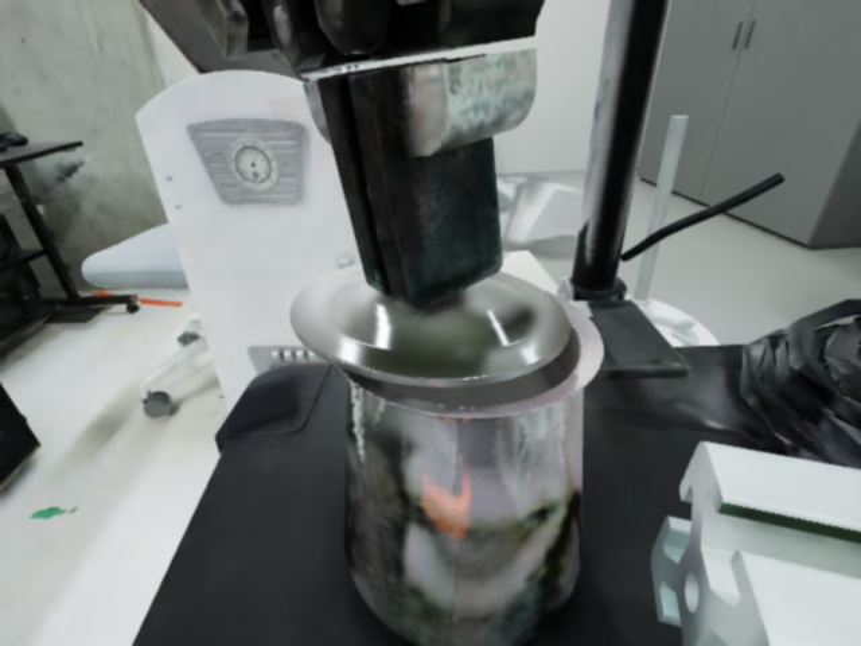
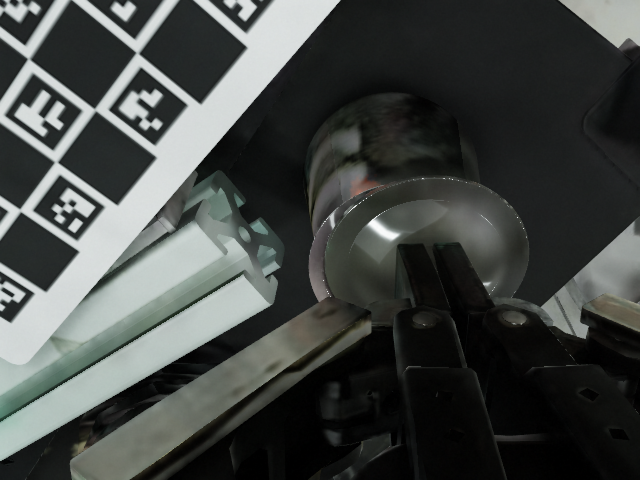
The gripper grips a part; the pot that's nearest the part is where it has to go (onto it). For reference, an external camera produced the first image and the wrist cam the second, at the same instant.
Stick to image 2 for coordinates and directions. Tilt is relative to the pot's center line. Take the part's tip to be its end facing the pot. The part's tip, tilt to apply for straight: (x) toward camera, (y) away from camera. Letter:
y
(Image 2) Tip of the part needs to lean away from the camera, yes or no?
Yes
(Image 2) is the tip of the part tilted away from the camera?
no
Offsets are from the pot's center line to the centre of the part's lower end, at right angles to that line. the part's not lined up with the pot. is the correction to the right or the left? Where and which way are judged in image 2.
to the left
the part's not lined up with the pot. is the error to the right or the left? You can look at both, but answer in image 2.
to the right
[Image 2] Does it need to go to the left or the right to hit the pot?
left
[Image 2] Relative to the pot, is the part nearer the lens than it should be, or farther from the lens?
Nearer
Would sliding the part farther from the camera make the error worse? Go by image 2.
No
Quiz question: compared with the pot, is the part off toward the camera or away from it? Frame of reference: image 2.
Toward it
